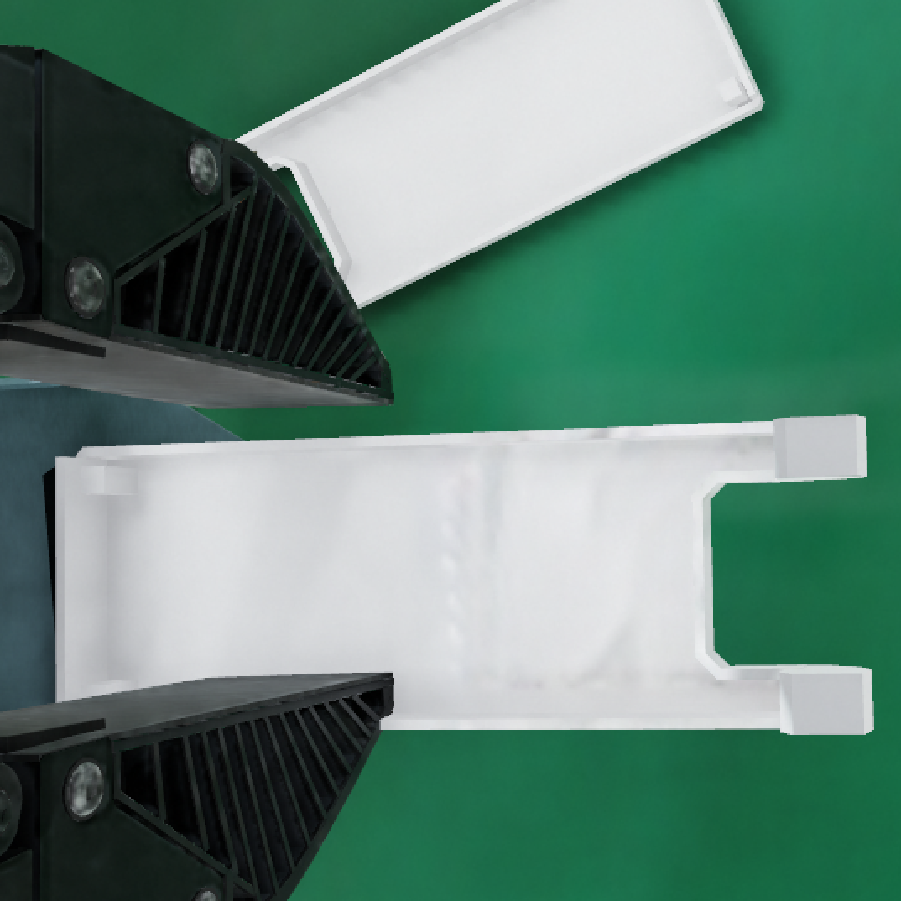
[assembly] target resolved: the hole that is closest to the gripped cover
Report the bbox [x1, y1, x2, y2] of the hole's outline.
[44, 456, 117, 753]

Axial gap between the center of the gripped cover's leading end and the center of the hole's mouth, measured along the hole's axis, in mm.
0.7 mm

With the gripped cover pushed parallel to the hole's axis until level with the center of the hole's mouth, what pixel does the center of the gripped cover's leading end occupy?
[75, 588]

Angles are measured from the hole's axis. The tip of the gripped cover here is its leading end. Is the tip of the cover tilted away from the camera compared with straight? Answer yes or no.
yes

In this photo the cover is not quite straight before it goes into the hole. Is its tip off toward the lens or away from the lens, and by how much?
Away from the lens, 3°

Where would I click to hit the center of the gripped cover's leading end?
[80, 588]

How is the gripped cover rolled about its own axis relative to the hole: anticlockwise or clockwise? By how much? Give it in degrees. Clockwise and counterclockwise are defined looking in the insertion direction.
8° clockwise

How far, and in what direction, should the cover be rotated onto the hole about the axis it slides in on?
8 degrees counterclockwise

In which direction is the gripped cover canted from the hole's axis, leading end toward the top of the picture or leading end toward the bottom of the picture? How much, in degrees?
1° down

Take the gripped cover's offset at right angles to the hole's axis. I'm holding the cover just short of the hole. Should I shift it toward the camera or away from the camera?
I should shift it away from the camera.

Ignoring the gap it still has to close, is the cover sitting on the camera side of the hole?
Yes

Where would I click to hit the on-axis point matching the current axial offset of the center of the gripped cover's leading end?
[87, 606]

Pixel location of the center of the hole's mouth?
[82, 606]
